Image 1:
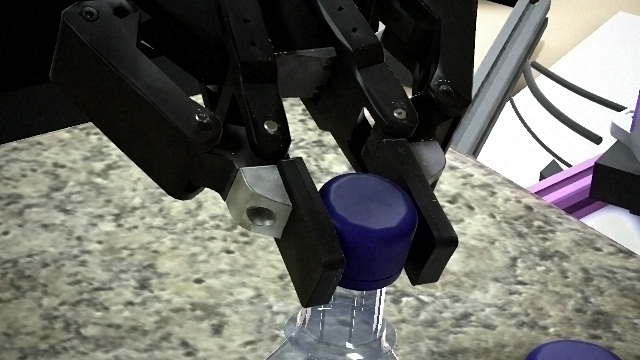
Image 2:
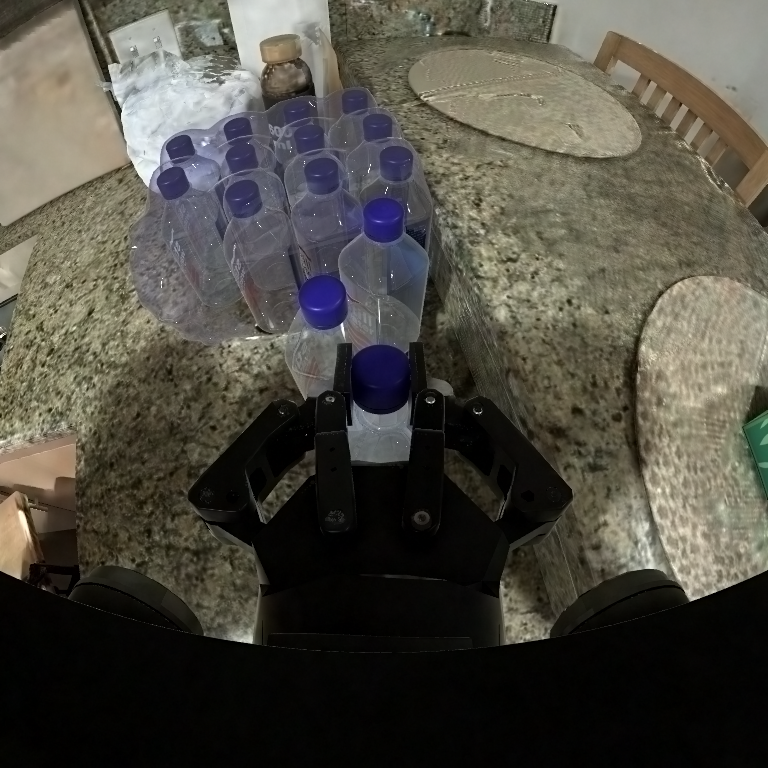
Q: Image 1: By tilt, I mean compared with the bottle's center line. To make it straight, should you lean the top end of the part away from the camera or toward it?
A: away
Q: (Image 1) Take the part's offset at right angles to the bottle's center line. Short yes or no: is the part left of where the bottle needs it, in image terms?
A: No
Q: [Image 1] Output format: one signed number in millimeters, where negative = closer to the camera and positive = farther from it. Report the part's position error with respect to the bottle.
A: 1.4
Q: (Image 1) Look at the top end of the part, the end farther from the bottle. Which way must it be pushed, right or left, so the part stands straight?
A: Left
